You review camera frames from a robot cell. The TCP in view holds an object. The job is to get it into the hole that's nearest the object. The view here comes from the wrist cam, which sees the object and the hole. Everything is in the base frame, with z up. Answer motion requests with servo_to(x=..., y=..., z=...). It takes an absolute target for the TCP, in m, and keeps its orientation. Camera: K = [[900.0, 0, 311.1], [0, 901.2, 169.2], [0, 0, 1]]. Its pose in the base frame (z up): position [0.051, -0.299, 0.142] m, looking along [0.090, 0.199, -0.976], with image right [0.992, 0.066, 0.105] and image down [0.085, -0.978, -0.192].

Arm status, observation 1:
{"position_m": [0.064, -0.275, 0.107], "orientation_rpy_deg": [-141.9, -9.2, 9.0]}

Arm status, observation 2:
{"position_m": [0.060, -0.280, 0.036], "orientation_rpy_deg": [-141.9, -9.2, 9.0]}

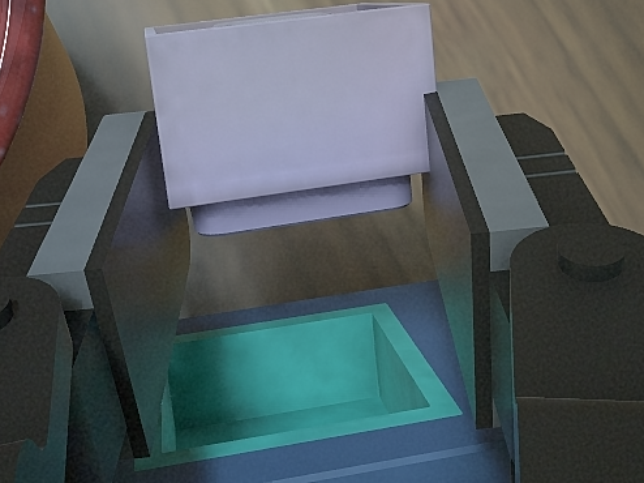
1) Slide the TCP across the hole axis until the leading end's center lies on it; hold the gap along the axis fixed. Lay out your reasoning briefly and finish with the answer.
Now at [0.060, -0.280, 0.036]
Move by [-0.004, -0.001, 0.000]
x: 0.060 - 0.004 = 0.056
y: -0.280 - 0.001 = -0.281
z: 0.036 + 0.000 = 0.036
=> servo_to(x=0.056, y=-0.281, z=0.036)
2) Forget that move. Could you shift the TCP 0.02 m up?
servo_to(x=0.060, y=-0.280, z=0.056)
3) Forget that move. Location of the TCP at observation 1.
[0.064, -0.275, 0.107]
